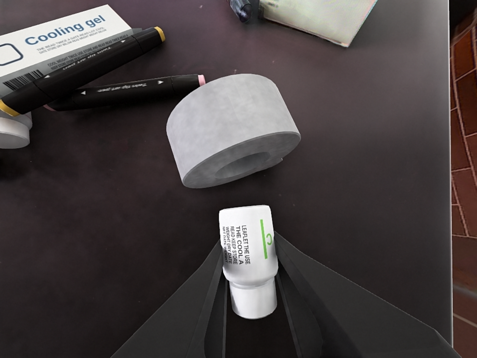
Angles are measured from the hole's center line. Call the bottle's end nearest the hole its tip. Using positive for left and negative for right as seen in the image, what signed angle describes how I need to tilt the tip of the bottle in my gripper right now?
15°
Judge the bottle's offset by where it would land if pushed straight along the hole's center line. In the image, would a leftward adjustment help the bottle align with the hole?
No
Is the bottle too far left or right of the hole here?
left
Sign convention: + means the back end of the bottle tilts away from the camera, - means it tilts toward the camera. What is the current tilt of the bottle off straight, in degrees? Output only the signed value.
-2
